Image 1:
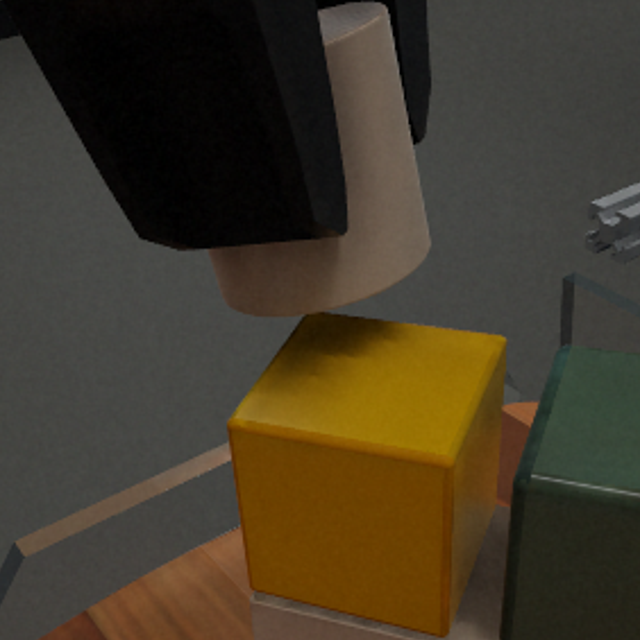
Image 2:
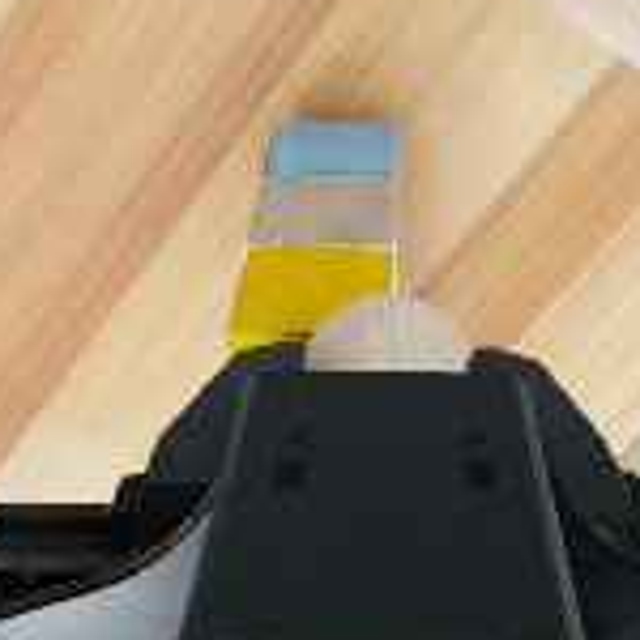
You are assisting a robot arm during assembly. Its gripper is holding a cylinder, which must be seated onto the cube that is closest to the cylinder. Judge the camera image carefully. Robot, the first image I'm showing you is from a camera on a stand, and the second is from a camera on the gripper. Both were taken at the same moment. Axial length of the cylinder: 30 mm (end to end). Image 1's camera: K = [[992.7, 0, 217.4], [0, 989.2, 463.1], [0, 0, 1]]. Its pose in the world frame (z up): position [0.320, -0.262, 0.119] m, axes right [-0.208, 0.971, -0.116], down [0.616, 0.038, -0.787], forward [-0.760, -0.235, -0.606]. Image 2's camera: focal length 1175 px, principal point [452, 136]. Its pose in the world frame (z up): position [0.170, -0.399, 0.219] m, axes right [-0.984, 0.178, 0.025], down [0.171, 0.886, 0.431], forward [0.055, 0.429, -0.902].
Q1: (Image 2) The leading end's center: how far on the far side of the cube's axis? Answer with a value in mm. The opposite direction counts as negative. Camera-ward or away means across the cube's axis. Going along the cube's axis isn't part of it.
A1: -11.9
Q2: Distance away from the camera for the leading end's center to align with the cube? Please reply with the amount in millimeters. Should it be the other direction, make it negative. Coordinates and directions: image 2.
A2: 11.9
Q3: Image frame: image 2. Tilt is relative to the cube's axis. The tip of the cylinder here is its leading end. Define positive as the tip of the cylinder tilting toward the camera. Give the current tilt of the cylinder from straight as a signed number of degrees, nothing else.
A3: -11
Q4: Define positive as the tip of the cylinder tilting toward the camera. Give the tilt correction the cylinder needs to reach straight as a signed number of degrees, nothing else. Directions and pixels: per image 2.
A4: 11
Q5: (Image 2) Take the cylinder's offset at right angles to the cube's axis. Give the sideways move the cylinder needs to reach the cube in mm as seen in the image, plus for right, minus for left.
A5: -13.4 mm
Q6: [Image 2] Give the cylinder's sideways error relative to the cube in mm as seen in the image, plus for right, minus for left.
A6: +13.4 mm
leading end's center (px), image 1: [324, 268]
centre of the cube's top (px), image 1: [370, 374]
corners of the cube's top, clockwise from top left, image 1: [306, 307], [510, 331], [453, 460], [221, 419]
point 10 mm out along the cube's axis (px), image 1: [369, 303]
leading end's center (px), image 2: [387, 372]
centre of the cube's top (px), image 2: [307, 398]
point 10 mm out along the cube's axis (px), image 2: [302, 436]
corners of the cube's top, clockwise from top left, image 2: [225, 330], [389, 335], [385, 462], [230, 459]
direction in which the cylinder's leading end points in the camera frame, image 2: [-0.05, -0.25, 0.97]
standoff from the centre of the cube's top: 6.4 mm
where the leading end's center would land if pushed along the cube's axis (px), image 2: [388, 349]
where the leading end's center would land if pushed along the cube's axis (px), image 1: [326, 309]
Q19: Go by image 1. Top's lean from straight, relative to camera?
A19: 5° away from the camera.
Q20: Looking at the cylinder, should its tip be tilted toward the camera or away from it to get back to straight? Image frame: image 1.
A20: away
